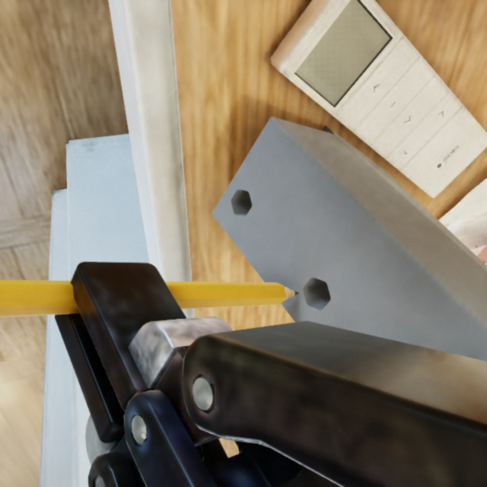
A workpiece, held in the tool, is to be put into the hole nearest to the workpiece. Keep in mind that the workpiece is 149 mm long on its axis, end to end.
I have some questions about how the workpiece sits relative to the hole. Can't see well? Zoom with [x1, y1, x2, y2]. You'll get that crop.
[230, 230, 360, 360]
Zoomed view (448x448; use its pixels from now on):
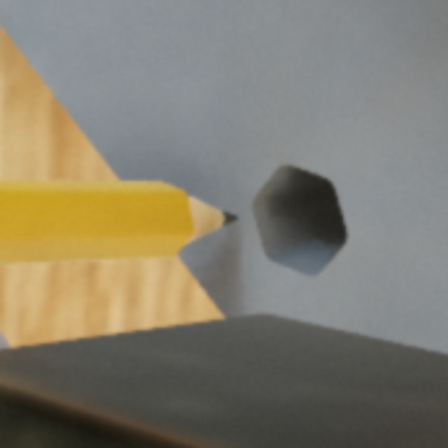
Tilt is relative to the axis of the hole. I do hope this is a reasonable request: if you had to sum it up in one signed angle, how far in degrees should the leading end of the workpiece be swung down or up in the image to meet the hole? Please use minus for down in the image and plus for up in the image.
+6°
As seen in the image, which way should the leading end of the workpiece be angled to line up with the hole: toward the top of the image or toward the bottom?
top
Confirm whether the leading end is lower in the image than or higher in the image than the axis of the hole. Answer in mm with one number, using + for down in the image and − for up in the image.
-1.5
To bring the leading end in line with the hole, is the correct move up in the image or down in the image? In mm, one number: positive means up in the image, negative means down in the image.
-1.5
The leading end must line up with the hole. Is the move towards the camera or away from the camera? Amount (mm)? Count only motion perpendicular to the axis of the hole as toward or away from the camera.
Towards, 7.8 mm
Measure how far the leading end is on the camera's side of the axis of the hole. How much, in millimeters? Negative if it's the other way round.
-7.8
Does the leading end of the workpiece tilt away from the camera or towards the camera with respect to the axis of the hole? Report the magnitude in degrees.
Towards, 2 deg
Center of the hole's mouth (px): (298, 220)
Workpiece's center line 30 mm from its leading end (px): (38, 221)
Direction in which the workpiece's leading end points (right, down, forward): [0.71, 0.07, 0.70]
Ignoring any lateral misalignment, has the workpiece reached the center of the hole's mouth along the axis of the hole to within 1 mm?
Yes
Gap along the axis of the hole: 0.3 mm
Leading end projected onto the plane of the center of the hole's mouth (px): (237, 217)
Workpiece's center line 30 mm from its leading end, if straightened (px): (50, 254)
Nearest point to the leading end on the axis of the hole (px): (297, 220)
